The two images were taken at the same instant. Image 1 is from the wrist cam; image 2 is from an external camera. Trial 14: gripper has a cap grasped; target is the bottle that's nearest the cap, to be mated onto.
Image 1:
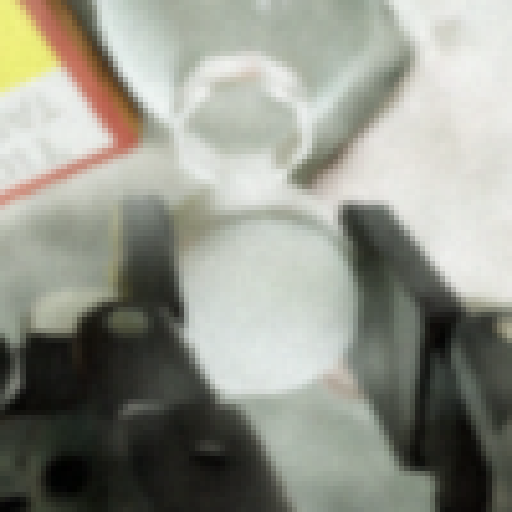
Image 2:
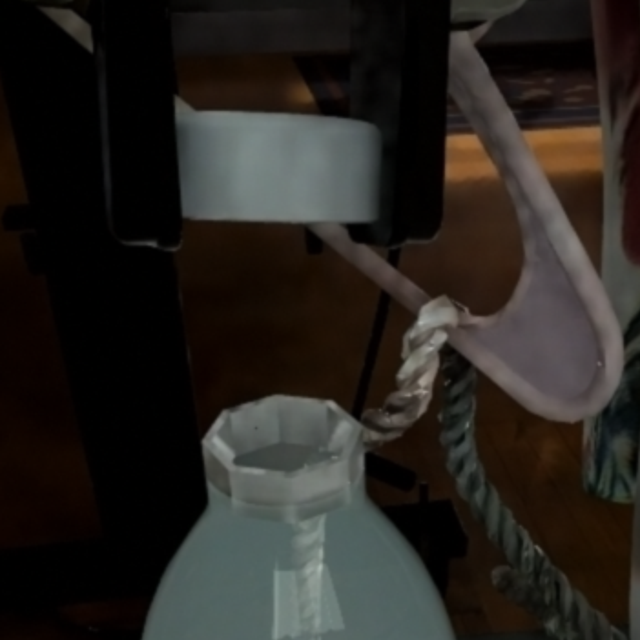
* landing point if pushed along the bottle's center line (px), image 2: (285, 434)
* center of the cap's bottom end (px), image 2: (267, 218)
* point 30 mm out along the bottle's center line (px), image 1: (244, 250)
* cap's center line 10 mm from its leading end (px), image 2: (267, 136)
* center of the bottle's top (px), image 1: (241, 136)
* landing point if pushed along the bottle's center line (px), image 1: (242, 138)
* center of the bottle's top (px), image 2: (282, 433)
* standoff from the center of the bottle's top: 33 mm
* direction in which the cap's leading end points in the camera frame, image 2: [-0.03, 0.94, 0.33]
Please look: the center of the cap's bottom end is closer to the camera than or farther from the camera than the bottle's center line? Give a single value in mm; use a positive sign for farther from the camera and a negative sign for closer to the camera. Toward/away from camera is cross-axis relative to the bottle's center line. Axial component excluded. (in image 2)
0
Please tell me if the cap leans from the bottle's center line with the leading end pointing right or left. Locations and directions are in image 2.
left
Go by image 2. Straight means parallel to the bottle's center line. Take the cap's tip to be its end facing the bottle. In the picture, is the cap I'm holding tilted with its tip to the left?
Yes
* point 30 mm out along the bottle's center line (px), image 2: (267, 241)
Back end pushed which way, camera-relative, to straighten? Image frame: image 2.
Toward the camera.
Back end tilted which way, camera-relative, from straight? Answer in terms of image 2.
Away from the camera.
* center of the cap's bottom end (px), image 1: (246, 267)
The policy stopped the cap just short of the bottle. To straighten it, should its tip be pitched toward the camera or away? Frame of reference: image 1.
Its tip should be pitched toward the camera.
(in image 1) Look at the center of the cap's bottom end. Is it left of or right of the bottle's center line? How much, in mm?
0 mm
